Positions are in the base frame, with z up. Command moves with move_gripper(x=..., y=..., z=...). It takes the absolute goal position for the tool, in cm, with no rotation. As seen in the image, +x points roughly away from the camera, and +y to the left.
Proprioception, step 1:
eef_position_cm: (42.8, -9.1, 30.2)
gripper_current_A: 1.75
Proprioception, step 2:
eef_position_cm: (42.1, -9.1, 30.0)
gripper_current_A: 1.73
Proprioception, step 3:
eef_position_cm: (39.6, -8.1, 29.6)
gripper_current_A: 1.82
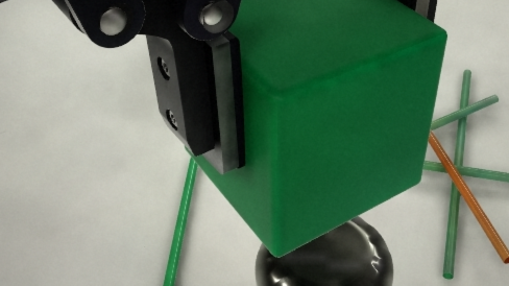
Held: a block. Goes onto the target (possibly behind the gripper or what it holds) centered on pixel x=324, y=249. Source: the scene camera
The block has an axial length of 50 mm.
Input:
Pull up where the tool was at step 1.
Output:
(42.8, -9.1, 30.2)
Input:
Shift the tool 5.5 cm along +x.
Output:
move_gripper(x=45.1, y=-8.1, z=29.6)
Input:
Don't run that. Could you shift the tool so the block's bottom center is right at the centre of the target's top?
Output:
move_gripper(x=38.6, y=-8.7, z=27.0)
